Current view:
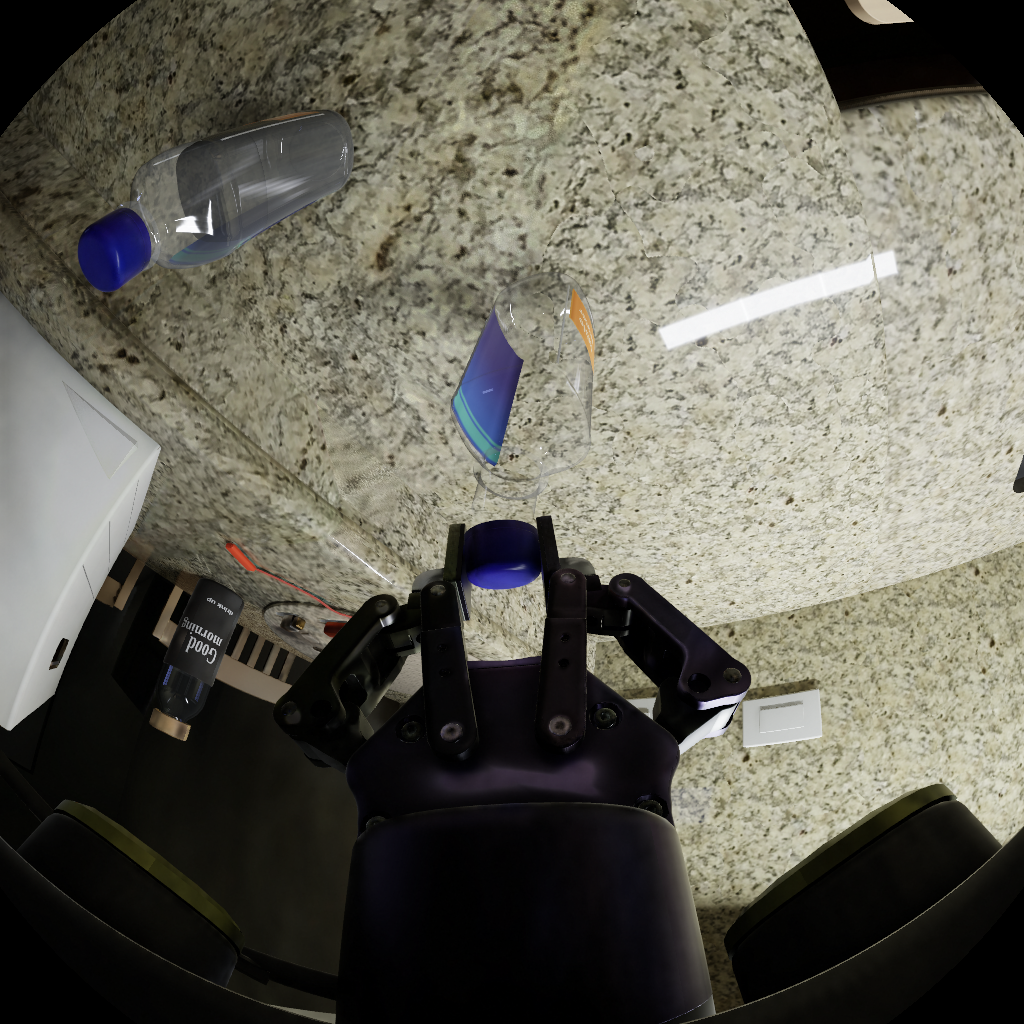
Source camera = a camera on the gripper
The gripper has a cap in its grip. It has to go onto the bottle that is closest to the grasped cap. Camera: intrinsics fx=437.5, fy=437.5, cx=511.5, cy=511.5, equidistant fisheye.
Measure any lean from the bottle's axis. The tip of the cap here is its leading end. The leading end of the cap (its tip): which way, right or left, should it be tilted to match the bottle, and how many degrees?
Right, 15°
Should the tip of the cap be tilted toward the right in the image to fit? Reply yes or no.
yes
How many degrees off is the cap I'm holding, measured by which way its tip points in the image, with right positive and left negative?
-15°
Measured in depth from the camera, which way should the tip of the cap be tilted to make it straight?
Away from the camera
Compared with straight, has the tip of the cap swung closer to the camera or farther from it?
closer
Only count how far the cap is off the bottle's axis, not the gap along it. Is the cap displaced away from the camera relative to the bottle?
Yes
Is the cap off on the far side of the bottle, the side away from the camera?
Yes
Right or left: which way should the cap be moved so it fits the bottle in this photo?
left
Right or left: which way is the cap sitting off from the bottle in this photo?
right
